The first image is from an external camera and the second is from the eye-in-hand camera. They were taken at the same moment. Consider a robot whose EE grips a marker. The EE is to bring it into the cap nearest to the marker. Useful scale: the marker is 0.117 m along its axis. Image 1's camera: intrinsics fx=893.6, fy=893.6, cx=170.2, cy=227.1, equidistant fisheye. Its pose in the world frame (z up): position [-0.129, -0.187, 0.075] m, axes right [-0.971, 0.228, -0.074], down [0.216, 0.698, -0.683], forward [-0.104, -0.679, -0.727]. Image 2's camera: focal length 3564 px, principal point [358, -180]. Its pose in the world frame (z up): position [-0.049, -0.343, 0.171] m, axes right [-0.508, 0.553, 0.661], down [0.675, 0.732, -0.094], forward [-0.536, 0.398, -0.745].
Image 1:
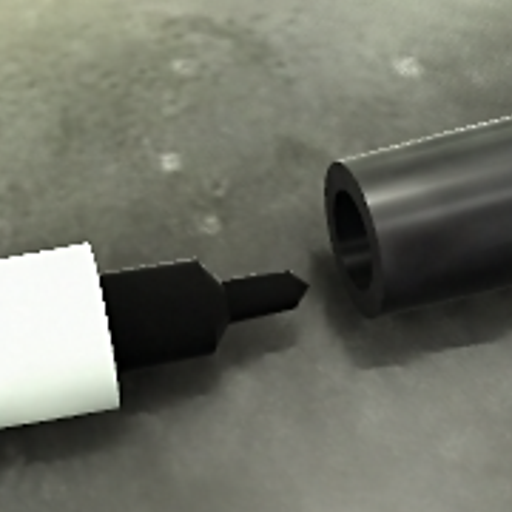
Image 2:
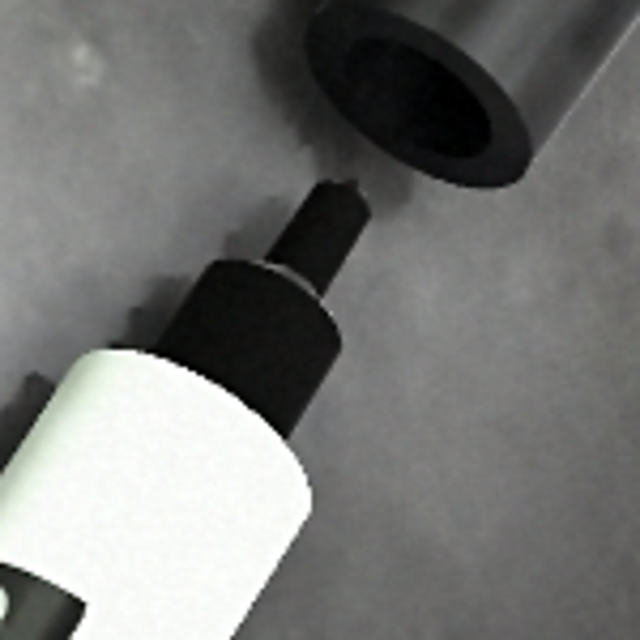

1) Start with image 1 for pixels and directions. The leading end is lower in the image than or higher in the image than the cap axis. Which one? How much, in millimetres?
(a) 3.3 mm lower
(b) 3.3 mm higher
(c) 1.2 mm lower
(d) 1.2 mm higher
a
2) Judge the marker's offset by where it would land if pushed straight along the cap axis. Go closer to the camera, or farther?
Closer.
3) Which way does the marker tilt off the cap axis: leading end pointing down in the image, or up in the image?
Down
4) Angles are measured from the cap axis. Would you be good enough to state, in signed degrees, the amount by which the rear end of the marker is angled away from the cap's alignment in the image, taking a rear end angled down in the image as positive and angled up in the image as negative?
-3°
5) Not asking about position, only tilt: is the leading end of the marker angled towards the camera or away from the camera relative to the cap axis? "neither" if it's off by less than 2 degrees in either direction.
Away
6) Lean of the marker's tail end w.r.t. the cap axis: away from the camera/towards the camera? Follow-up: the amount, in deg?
Towards, 3 degrees
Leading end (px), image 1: [310, 285]
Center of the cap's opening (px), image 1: [352, 240]
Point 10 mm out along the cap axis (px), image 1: [256, 263]
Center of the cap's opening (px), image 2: [416, 98]
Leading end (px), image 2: [357, 179]
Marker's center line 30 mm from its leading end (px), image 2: [109, 565]
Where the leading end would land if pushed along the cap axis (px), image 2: [398, 120]
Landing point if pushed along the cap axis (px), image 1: [356, 273]
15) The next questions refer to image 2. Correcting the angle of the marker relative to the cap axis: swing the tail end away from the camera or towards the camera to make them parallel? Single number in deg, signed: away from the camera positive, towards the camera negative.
+4
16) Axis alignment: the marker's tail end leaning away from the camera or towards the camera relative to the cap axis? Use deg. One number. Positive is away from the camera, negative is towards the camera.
-4
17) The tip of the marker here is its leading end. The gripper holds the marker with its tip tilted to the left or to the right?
The tip is tilted to the left.
